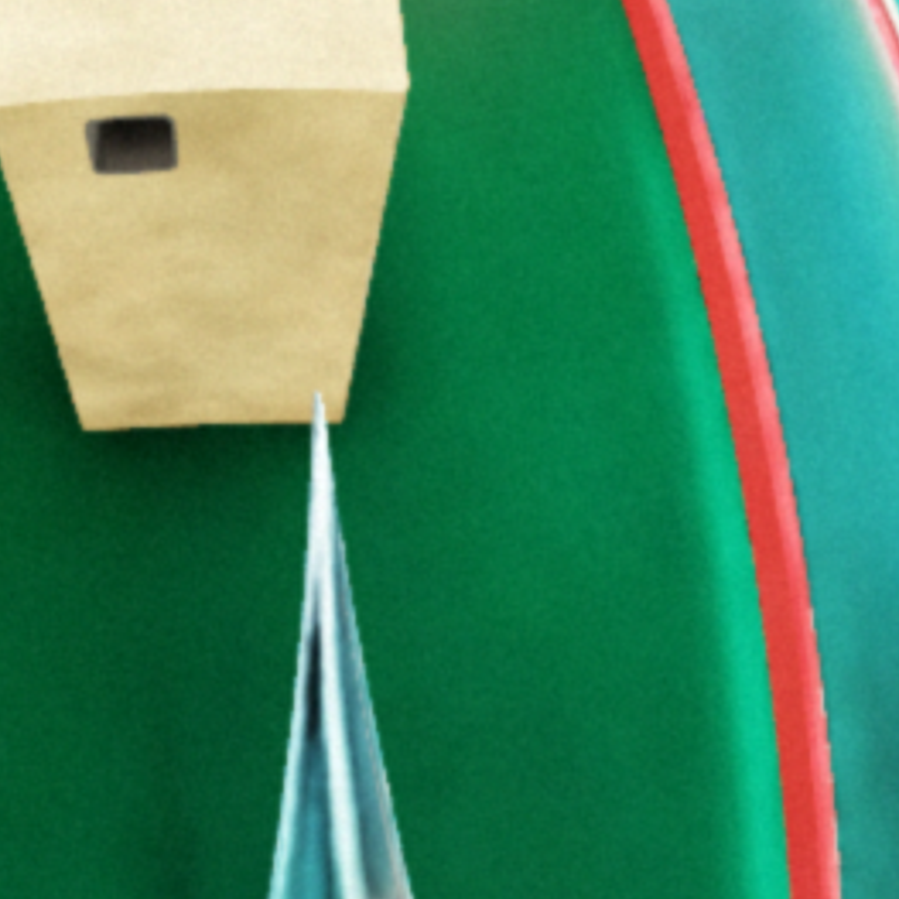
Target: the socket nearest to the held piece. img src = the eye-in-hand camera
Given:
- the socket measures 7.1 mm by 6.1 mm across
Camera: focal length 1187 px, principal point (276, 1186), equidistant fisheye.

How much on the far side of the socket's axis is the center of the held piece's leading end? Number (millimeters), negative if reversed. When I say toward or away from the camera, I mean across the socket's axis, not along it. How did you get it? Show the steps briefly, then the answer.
Leading end at (318, 401), socket at (132, 145)
Gap along the axis ≈ 27.1 mm
Pushed straight in, it lands at (303, 111)
Its miss has a component of 29.1 px nearer to the camera
Scale that way ≈ 7.65 px/mm
Offset = 29.1 / 7.65 = 3.8 mm
Final answer: -3.8
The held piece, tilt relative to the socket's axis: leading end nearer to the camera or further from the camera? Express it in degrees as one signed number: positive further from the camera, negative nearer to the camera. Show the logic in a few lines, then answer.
If it were straight, the held piece would be seen about 63° from end-on
It's seen about 65° from end-on
Its tail end leans 65 - 63 = 2° further from the camera, so its leading end points nearer to the camera
Final answer: -2
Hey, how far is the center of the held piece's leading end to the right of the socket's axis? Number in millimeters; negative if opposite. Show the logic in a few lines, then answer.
Leading end at (318, 401), socket at (132, 145)
Gap along the axis ≈ 27.1 mm
Pushed straight in, it lands at (303, 111)
Its miss has a component of 171.6 px to the right
Scale that way ≈ 13.48 px/mm
Offset = 171.6 / 13.48 = 12.7 mm
Final answer: 12.7
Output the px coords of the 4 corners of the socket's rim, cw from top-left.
(87, 121), (170, 116), (174, 168), (97, 173)
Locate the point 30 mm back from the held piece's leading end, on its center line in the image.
(338, 831)
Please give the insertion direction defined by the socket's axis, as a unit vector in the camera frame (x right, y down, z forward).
[-0.03, -0.98, -0.18]
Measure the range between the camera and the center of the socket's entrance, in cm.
10.3 cm
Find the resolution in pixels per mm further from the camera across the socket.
7.4
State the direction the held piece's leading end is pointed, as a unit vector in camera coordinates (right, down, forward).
[-0.04, -0.98, -0.21]
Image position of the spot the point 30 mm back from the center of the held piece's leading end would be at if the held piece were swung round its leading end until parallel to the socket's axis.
(335, 829)
